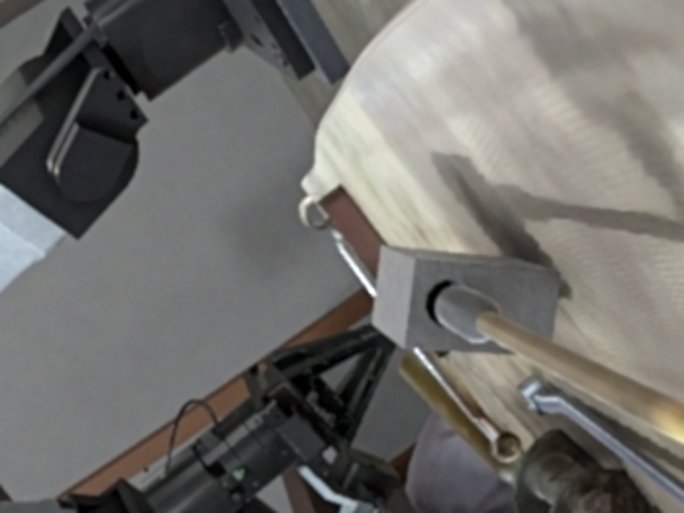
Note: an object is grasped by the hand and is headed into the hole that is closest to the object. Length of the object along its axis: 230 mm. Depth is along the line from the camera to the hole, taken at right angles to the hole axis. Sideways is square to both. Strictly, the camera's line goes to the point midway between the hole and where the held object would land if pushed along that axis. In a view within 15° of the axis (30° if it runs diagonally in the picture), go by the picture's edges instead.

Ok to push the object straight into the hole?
Yes. It's lined up and straight, so slide it straight in.
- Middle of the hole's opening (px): [449, 303]
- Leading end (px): [456, 306]
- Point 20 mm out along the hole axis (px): [468, 313]
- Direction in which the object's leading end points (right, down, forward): [-0.31, 0.08, 0.95]
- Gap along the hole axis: 8.4 mm
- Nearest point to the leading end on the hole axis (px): [457, 307]
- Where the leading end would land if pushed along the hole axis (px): [448, 302]
